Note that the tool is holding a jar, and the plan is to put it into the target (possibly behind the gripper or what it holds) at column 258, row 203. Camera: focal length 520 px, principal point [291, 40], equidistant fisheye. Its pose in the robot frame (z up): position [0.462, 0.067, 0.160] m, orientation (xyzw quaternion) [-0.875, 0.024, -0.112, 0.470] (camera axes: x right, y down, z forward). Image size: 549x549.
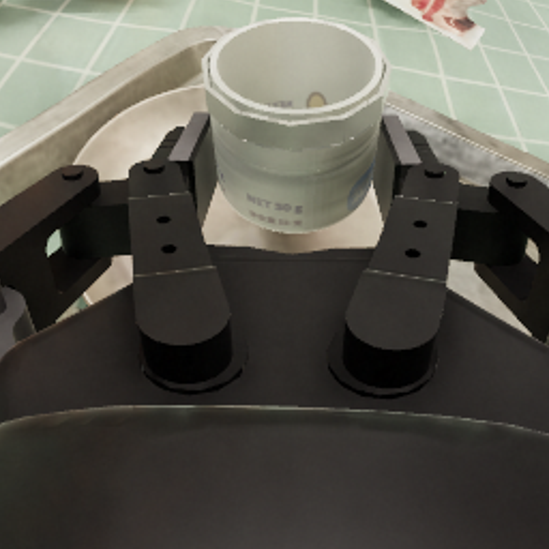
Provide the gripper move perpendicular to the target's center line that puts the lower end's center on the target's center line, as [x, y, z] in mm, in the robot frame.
[-8.1, 8.3, 0.0]

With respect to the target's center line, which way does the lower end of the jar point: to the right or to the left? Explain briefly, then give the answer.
Lower end at [295, 180]
30 mm back along its center line: [295, 106]
If it were straight, that would be at [314, 109]
The difference has a component of 18.4 px to the left
At about 3.57 px/mm, that's 18.4 / 3.57 = 5.2 mm
Its tail end leans asin(5.2 / 30) = 10° that way, so its lower end points to the right
Answer: Right

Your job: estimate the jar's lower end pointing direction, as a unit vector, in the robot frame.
[0.16, -0.05, -0.99]

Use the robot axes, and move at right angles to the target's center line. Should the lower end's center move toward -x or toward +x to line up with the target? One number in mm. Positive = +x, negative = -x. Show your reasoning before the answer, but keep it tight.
Move to the right ≈ -10.2 mm, along [0.95, -0.30, 0.00]
Move away from the viewer ≈ 5.5 mm, along [0.30, 0.95, 0.00]
x: -10.2 × 0.95 + 5.5 × 0.3 = -8.0 mm
Answer: -8.0

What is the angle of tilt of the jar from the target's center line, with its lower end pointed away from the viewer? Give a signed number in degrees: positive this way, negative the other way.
0

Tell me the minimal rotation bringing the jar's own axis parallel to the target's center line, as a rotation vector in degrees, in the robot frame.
[3, 9, 0]

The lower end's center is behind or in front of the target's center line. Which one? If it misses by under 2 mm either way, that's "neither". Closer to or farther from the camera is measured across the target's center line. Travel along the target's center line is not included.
In front

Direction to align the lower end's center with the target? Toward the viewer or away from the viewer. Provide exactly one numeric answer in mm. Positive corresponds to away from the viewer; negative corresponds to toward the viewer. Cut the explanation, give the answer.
+5.5

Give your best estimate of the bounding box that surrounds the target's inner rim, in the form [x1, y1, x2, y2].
[65, 85, 439, 384]

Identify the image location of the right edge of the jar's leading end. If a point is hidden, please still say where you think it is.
[366, 187]

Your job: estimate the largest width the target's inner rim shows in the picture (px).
377 px

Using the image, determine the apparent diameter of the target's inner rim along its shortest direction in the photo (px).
294 px

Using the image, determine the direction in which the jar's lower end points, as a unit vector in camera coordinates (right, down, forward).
[0.00, 0.86, 0.52]

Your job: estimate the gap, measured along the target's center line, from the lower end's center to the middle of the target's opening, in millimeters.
22.3 mm

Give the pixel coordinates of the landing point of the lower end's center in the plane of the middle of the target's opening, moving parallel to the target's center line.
[283, 221]
